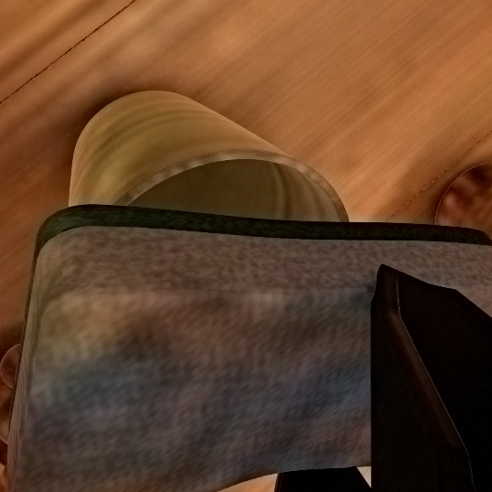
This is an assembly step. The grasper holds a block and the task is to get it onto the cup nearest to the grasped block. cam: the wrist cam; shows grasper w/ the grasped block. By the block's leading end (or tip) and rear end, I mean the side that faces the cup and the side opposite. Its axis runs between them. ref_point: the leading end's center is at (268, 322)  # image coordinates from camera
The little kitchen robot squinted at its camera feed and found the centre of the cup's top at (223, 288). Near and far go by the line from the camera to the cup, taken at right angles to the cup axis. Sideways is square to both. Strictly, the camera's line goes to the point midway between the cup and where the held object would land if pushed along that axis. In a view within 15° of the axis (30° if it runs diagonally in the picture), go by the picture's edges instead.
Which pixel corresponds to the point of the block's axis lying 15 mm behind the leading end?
(287, 369)
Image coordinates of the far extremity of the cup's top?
(276, 373)
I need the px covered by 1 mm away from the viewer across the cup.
2.9
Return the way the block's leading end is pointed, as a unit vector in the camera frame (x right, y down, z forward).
[-0.35, -0.56, 0.75]
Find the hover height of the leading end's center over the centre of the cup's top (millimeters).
10
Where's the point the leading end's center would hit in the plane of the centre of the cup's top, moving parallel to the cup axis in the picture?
(254, 298)
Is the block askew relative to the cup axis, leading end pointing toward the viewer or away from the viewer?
toward
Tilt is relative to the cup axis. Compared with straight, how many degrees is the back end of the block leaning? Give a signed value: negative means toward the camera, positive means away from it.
+6°
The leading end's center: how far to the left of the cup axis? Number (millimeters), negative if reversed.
-5
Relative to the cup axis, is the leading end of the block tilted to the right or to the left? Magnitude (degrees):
8 degrees right
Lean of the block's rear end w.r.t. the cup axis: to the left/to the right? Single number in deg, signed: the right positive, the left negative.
-8
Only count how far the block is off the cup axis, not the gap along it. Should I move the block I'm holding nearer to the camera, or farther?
I should move it nearer.
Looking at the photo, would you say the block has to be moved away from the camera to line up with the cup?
No
